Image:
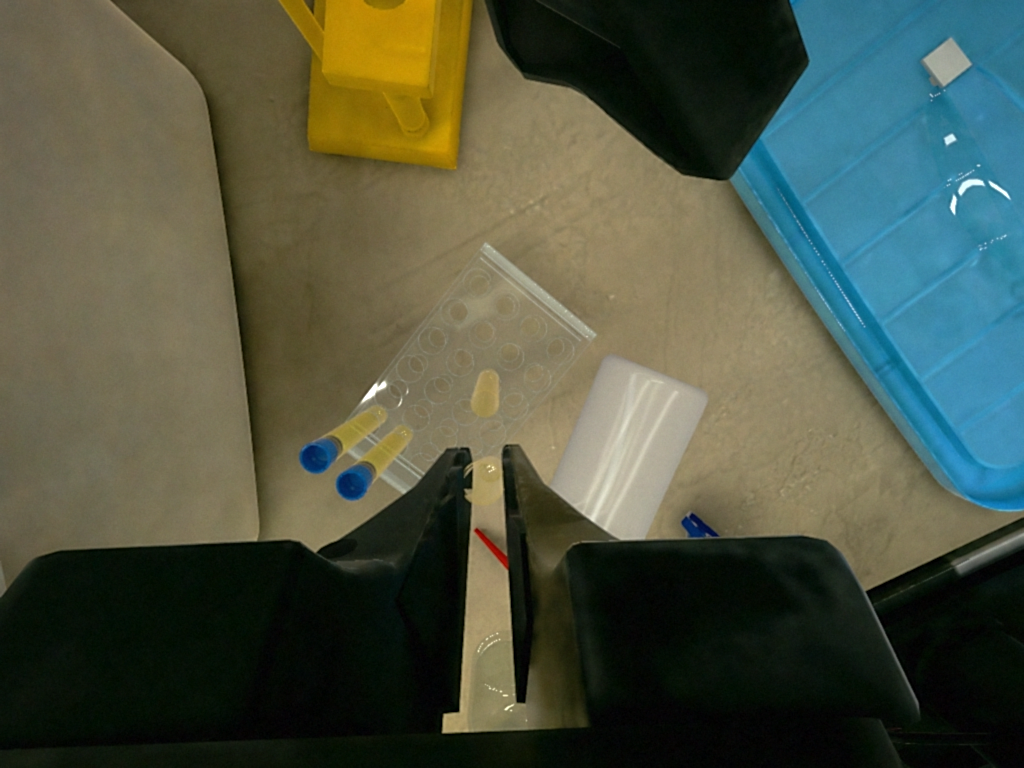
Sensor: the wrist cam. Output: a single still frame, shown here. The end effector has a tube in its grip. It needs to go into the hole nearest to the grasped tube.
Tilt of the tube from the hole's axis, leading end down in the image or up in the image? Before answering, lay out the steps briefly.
Leading end at (490, 469)
50 mm back along its center line: (486, 476)
If it were straight, that would be at (488, 519)
The difference has a component of 40.5 px up in the image
At about 2.96 px/mm, that's 40.5 / 2.96 = 13.7 mm
Its tail end leans asin(13.7 / 50) = 16° that way, so its leading end points down in the image
So: down
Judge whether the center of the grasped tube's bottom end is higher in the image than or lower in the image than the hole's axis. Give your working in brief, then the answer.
Leading end at (490, 469), hole at (492, 433)
Gap along the axis ≈ 50.9 mm
Pushed straight in, it lands at (492, 438)
Its miss has a component of 4.6 px down in the image
Scale that way ≈ 1.85 px/mm
Offset = 4.6 / 1.85 = 2.5 mm
So: lower
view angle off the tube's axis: 3°
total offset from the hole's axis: 2.5 mm
